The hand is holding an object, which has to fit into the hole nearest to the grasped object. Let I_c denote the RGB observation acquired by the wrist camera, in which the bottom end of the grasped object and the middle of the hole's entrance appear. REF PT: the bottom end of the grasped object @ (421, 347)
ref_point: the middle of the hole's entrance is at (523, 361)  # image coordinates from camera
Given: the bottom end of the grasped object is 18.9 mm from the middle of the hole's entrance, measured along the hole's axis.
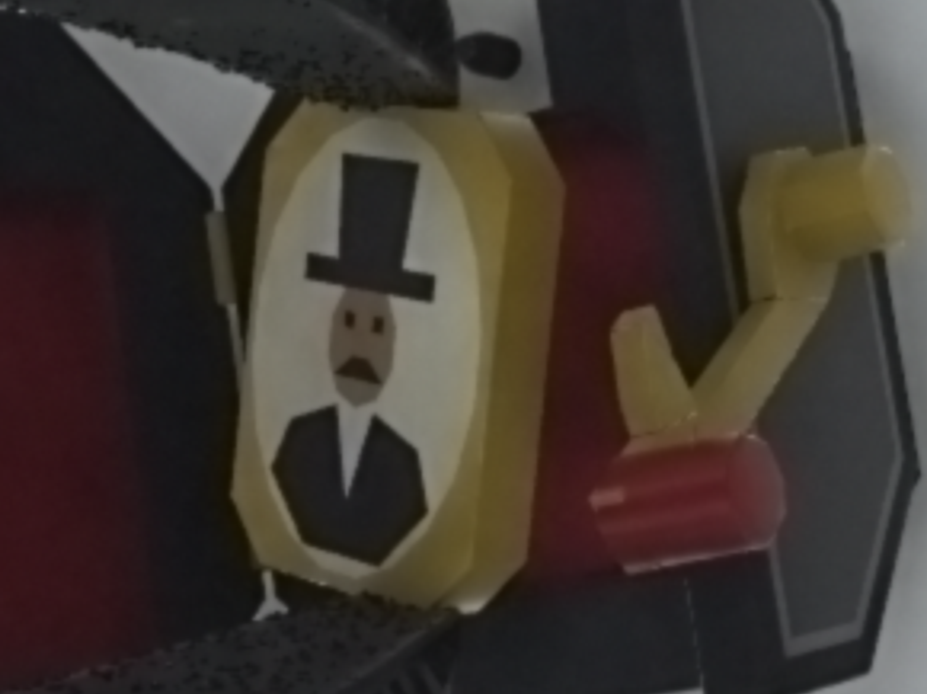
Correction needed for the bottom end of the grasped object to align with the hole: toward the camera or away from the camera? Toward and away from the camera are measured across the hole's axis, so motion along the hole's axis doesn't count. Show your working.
Leading end at (421, 347), hole at (523, 361)
Gap along the axis ≈ 18.9 mm
Pushed straight in, it lands at (536, 349)
Its miss has a component of 13.2 px toward the camera
Scale that way ≈ 7.77 px/mm
Offset = 13.2 / 7.77 = 1.7 mm
So: away
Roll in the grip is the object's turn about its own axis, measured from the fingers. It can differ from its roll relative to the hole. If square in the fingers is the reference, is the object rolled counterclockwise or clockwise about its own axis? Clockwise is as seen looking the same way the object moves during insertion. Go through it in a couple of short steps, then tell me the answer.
Across its leading end, its midline runs from (397, 584) to (446, 108)
Square in the fingers, that would run from (419, 588) to (424, 108)
So it's rolled about 8° clockwise
So: clockwise
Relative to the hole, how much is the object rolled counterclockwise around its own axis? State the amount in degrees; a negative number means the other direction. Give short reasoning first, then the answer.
Across its leading end, its midline runs from (397, 584) to (446, 108)
Matched to the hole, that would run from (448, 587) to (395, 116)
So it's rolled about 19° clockwise
So: -19
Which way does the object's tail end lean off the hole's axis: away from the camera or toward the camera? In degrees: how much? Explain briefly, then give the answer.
If it were straight, the object would be seen about 39° from end-on
It's seen about 53° from end-on
Its tail end leans 53 - 39 = 14° away from the camera, so its leading end points toward the camera
So: away, 14°
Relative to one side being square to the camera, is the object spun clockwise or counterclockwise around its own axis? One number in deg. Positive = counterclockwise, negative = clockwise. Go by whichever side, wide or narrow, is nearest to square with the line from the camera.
-7
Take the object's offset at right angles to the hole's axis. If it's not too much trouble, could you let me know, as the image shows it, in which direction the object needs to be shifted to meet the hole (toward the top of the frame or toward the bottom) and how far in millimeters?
Toward the bottom of the frame, 1.3 mm
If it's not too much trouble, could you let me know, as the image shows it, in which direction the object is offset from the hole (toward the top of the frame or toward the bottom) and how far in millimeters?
Toward the top of the frame, 1.3 mm
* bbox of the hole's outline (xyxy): [355, 118, 703, 605]
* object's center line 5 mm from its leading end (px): (378, 347)
